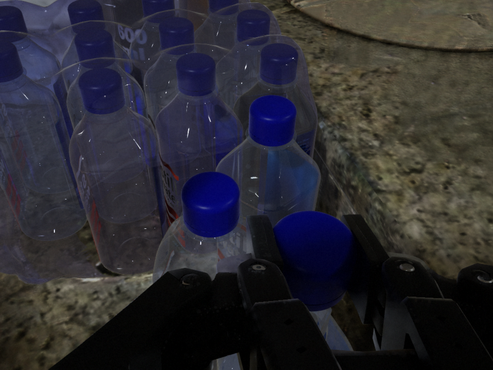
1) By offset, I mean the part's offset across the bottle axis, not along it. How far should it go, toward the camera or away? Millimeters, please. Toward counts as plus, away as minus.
-3.3 mm
